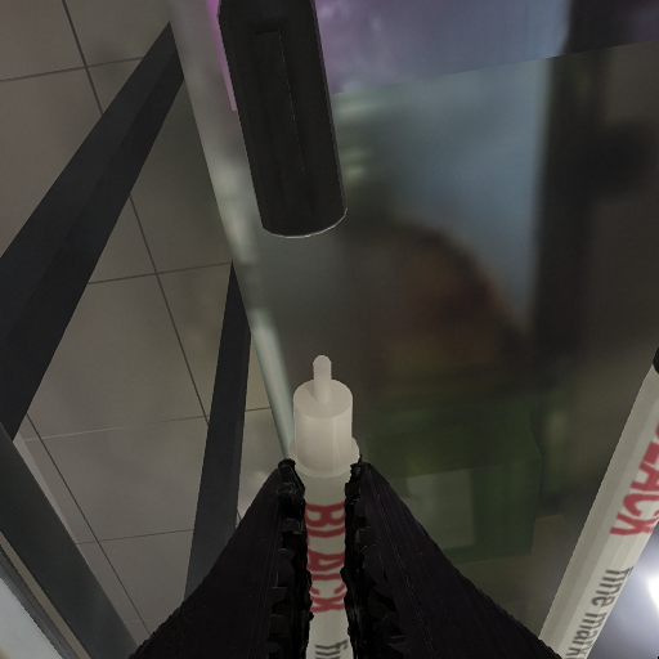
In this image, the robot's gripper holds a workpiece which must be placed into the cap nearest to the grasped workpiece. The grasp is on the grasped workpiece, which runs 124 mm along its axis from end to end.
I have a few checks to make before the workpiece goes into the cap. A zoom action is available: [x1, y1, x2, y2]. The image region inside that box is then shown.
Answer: [160, 130, 530, 500]
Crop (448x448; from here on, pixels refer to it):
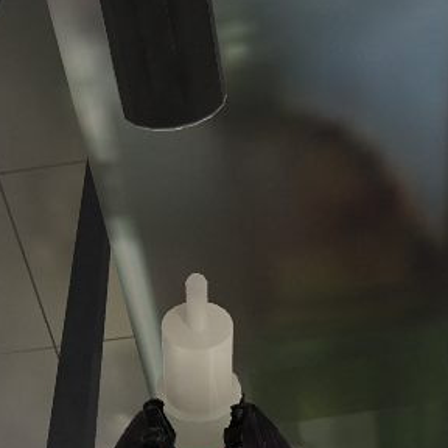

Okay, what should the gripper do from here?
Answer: Tilt the workpiece's back end 8° right, pivoting on its leading end. Move the workpiece 1 mm right and 9 mm to the far side. Then slide it straight in.
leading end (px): (196, 275)
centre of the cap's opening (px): (174, 106)
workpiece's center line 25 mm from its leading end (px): (199, 441)
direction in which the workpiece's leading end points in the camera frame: [-0.01, -0.80, -0.60]
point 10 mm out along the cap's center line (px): (190, 190)
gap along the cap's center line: 14 mm
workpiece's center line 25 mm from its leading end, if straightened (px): (227, 439)
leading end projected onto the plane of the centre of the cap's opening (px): (173, 155)
